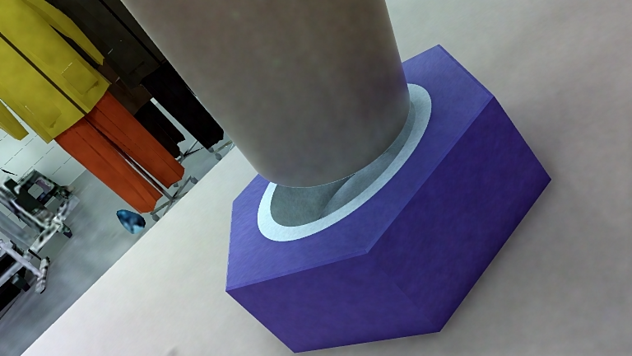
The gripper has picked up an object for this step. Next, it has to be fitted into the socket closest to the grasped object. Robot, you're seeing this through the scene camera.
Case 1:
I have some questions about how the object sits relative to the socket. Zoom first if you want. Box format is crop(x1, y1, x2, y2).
crop(210, 0, 550, 340)
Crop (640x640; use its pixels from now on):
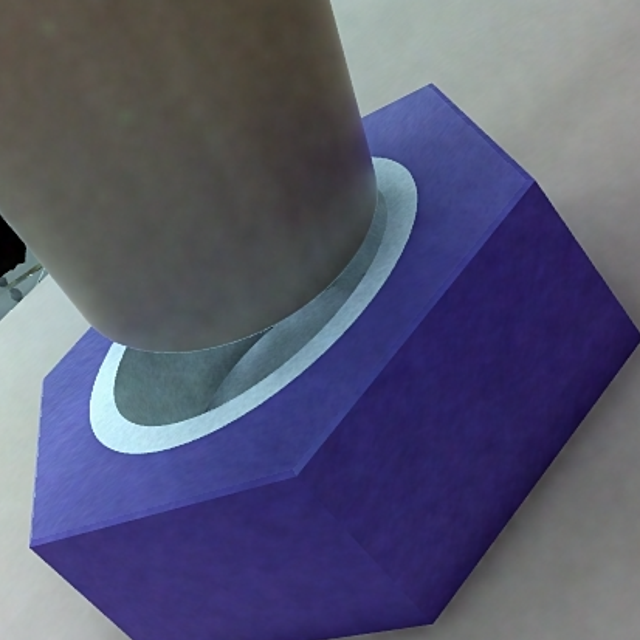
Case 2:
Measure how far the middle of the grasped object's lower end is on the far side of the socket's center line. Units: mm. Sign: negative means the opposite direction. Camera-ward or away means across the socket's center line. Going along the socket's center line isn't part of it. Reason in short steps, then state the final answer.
Bottom at [223, 235], socket at [243, 296]
Gap along the axis ≈ 12.3 mm
Pushed straight in, it lands at [258, 276]
Its miss has a component of 4.9 px further from the camera
Scale that way ≈ 1.88 px/mm
Offset = 4.9 / 1.88 = 2.6 mm
Answer: 2.6
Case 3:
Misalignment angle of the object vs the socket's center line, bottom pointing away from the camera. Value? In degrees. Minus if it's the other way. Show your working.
If it were straight, the object would be seen about 70° from end-on
It's seen about 53° from end-on
Its upper end leans 70 - 53 = 17° nearer to the camera, so its bottom points further from the camera
Answer: 17
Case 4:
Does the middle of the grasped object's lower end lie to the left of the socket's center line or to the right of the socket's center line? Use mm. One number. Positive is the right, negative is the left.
5.1
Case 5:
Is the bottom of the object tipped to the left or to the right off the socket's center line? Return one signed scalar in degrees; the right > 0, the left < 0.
-11
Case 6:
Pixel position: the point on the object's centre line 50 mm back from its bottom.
[123, 35]
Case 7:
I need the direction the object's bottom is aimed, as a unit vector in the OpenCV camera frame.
[0.37, 0.66, 0.66]
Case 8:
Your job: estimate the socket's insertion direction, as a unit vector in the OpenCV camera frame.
[0.62, 0.68, 0.40]
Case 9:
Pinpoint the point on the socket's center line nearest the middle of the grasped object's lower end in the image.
[207, 255]
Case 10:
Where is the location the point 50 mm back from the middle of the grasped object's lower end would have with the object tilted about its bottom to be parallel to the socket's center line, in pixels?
[62, 47]
